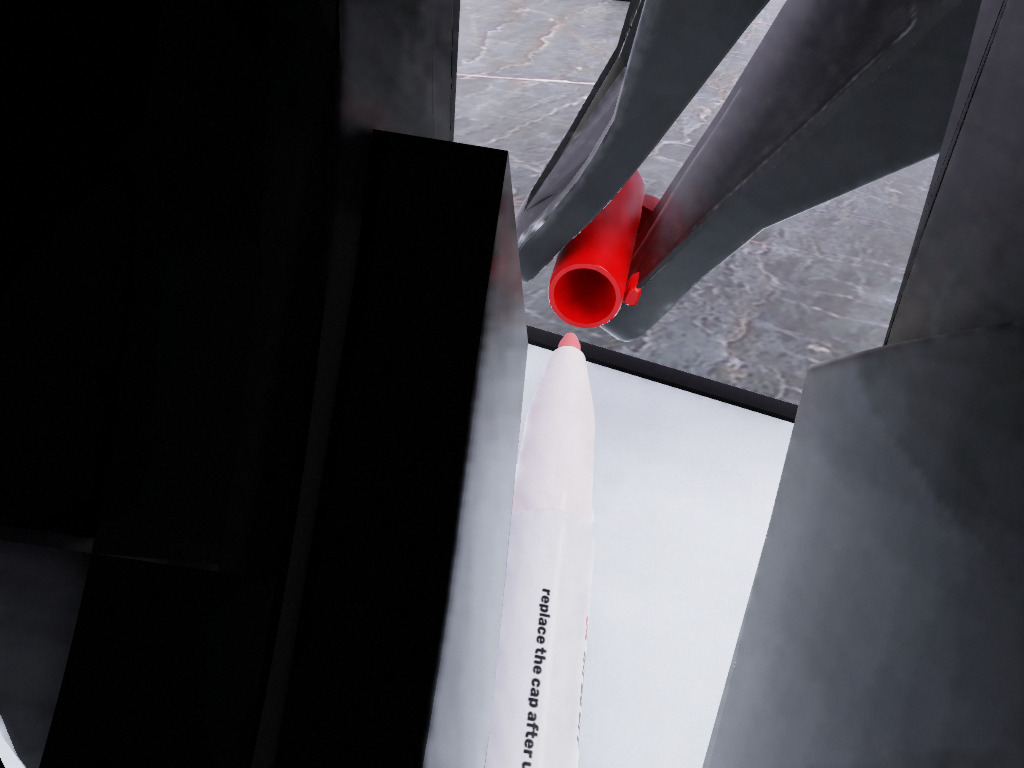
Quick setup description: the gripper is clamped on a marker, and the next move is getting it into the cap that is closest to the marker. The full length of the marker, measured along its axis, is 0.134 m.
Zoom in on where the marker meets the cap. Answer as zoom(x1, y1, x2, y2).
zoom(370, 210, 730, 570)
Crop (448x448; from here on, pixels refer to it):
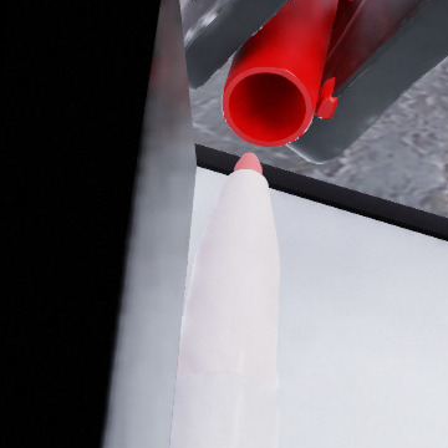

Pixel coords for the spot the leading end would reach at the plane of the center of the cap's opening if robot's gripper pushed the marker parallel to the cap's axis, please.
(266, 93)

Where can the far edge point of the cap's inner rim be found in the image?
(258, 140)

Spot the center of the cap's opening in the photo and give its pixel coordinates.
(267, 107)

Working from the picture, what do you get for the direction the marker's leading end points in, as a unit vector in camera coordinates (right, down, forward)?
[0.12, -0.69, 0.72]

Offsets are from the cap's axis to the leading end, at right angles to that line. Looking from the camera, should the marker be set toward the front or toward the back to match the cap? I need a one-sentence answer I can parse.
It should be set toward the back.

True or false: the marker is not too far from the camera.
True

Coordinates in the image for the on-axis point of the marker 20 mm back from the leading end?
(233, 299)

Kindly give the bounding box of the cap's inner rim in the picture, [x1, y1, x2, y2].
[228, 72, 306, 141]

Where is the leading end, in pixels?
(250, 156)

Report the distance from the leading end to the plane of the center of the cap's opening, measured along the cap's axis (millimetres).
14.2 mm

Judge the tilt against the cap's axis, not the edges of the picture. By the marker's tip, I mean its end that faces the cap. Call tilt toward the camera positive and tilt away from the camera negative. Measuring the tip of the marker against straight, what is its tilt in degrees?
+10°

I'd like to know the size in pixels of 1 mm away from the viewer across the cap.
7.8

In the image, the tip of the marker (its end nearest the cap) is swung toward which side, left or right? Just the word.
left

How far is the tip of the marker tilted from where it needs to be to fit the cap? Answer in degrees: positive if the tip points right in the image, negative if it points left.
-5°
